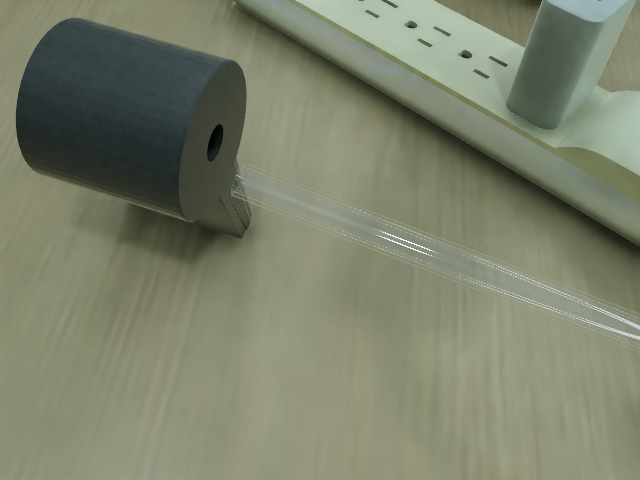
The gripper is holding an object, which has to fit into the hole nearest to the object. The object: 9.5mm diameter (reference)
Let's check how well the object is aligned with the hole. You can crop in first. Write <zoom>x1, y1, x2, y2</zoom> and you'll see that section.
<zoom>170, 60, 410, 300</zoom>
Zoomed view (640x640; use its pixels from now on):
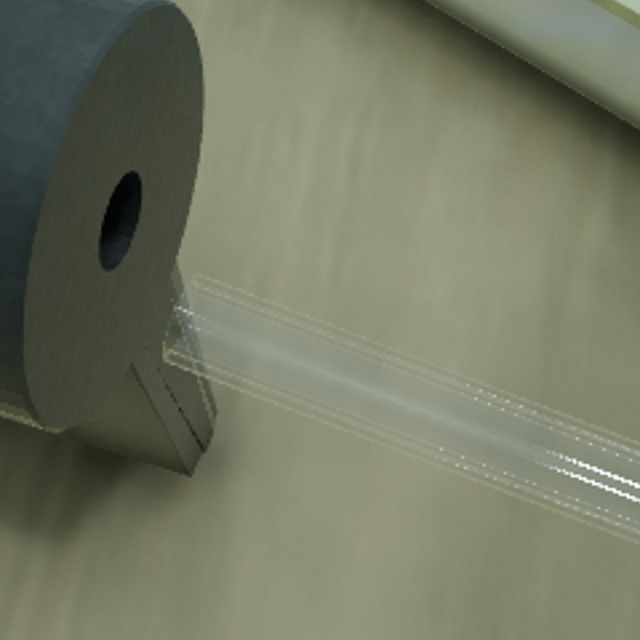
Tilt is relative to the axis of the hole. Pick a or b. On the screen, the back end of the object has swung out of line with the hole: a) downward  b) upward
a
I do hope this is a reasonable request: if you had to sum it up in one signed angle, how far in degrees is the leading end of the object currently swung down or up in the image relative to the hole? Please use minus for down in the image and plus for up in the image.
+4°
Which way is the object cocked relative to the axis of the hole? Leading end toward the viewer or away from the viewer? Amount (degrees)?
Toward, 6°
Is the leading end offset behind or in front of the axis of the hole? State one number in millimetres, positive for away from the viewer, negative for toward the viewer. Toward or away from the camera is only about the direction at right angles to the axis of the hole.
-4.6
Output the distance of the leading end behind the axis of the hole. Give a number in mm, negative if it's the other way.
-4.6
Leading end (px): (179, 317)
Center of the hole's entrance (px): (120, 221)
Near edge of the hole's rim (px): (104, 215)
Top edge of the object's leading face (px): (196, 273)
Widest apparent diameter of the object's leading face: 93 px
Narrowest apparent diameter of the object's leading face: 17 px
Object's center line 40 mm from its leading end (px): (549, 459)
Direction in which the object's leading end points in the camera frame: [-0.93, -0.36, 0.04]
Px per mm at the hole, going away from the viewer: 3.2
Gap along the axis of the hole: 10.3 mm
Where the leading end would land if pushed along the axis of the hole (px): (86, 288)
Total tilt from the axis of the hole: 7°
